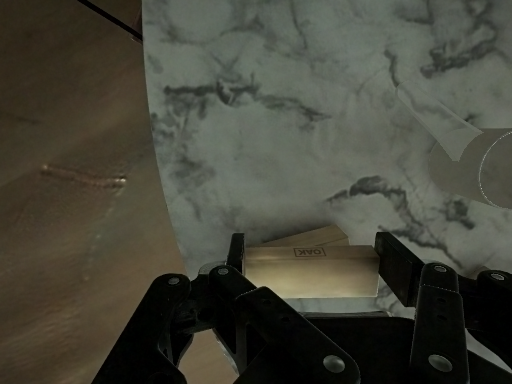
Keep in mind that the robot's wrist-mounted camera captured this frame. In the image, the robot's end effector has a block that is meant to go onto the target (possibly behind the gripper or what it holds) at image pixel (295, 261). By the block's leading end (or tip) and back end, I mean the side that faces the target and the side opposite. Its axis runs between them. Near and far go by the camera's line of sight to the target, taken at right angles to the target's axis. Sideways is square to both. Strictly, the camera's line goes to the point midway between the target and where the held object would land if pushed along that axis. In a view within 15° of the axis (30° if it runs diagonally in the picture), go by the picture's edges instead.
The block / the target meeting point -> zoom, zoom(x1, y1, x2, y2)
zoom(190, 140, 410, 360)
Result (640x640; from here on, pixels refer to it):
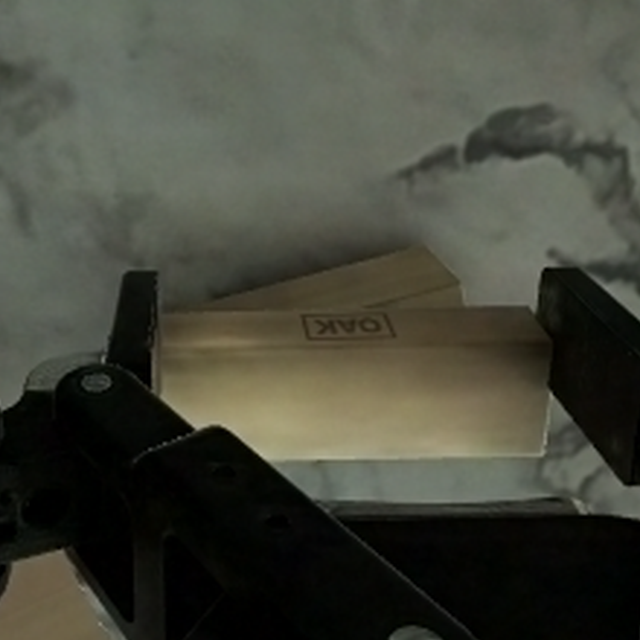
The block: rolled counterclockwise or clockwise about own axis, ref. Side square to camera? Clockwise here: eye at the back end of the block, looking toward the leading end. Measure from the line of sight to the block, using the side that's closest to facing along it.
Clockwise
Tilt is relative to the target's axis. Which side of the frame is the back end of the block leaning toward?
Left
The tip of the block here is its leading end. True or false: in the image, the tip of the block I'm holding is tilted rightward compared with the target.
True
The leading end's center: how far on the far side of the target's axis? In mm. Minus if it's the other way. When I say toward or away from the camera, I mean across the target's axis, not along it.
-3.6
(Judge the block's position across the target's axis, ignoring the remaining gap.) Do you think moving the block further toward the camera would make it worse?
Yes
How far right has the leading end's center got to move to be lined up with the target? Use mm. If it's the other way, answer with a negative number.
-5.4
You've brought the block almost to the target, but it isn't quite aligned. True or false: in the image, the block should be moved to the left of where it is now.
True
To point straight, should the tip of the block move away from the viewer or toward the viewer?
away
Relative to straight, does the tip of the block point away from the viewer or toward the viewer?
toward
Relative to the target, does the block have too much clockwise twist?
Yes.
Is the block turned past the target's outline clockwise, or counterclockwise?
clockwise
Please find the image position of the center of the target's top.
[307, 354]
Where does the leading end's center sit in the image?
[338, 363]
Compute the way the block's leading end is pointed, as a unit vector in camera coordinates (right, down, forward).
[-0.01, -0.31, 0.95]
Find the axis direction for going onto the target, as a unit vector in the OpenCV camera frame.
[-0.06, -0.22, 0.97]
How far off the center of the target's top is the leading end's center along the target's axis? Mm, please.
14.9 mm
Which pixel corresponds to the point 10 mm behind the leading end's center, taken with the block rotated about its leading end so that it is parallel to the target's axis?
[350, 387]
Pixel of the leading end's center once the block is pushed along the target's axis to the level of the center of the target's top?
[323, 331]
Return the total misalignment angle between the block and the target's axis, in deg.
6°
